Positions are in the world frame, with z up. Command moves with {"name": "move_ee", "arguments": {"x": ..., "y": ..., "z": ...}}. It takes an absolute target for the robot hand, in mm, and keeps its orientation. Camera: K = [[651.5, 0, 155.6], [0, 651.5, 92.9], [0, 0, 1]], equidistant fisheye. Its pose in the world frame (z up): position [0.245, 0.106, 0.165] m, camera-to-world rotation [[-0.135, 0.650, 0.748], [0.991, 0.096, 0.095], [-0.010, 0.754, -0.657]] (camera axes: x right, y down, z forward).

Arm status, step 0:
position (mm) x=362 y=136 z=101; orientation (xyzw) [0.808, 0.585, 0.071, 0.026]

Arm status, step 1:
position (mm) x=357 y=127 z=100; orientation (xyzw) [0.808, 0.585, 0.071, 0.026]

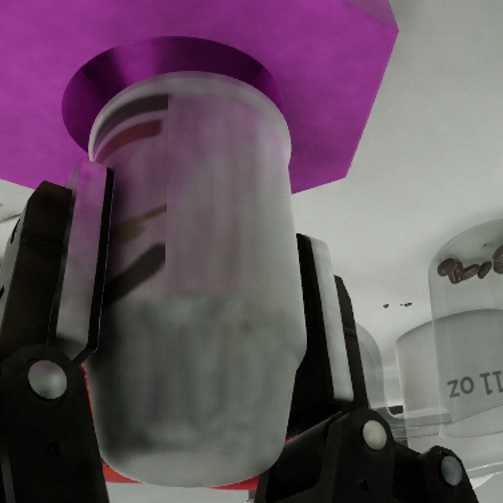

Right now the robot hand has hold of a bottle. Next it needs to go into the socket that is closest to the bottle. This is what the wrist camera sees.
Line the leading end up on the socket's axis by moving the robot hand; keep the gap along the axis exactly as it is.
{"name": "move_ee", "arguments": {"x": 353, "y": 123, "z": 100}}
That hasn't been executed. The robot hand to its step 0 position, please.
{"name": "move_ee", "arguments": {"x": 362, "y": 136, "z": 101}}
